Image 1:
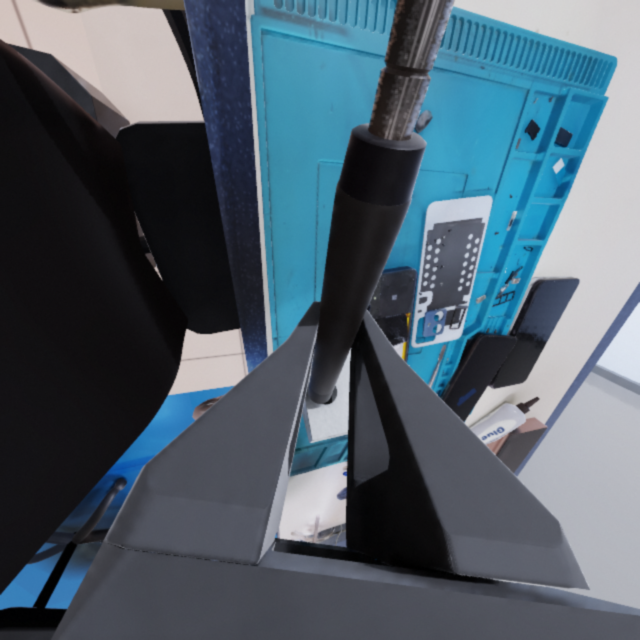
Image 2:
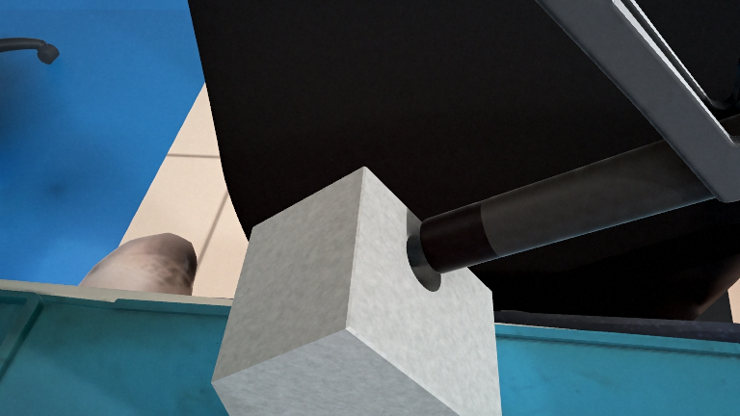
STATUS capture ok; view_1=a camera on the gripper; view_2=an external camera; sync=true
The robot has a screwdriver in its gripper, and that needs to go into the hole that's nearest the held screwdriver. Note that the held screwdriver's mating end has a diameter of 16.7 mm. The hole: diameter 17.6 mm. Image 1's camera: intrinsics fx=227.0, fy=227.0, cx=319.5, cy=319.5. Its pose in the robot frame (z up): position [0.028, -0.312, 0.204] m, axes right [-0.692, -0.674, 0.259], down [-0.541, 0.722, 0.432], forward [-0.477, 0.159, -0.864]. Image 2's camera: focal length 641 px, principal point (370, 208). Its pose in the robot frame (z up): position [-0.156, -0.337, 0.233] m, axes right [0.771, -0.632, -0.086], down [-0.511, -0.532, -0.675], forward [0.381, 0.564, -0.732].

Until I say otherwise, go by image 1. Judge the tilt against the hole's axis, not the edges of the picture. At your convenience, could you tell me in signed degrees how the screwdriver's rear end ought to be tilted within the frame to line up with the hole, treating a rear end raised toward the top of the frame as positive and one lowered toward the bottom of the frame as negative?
-7°
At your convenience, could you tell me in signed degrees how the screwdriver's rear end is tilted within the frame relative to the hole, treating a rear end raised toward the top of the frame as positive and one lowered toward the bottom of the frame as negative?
+7°
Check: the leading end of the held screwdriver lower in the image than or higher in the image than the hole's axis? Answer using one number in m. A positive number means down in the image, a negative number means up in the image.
0.0012
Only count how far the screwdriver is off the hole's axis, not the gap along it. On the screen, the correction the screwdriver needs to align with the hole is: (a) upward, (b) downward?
(a) upward
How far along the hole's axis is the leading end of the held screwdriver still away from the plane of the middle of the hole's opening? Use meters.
0.0028 m
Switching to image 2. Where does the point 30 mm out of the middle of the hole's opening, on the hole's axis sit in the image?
(517, 222)
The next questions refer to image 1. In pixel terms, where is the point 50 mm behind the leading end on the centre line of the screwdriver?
(328, 360)
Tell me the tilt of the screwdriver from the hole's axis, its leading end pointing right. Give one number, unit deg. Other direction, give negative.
-1
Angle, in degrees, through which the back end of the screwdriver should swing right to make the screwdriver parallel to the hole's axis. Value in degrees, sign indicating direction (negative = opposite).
-1
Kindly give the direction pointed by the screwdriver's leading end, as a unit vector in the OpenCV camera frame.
[-0.09, 0.60, 0.79]
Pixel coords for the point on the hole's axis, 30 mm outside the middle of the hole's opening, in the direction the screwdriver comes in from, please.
(330, 380)
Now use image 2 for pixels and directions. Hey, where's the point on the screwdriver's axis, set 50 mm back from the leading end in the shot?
(604, 194)
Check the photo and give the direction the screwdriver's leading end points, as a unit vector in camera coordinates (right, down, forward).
[-0.85, 0.30, 0.44]
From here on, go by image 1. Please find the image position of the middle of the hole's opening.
(325, 391)
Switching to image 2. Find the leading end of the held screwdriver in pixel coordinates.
(431, 247)
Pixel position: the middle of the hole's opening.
(424, 262)
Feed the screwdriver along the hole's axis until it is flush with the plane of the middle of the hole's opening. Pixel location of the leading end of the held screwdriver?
(423, 250)
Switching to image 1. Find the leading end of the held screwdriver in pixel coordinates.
(319, 392)
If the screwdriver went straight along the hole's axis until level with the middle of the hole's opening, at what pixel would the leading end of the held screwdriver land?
(319, 393)
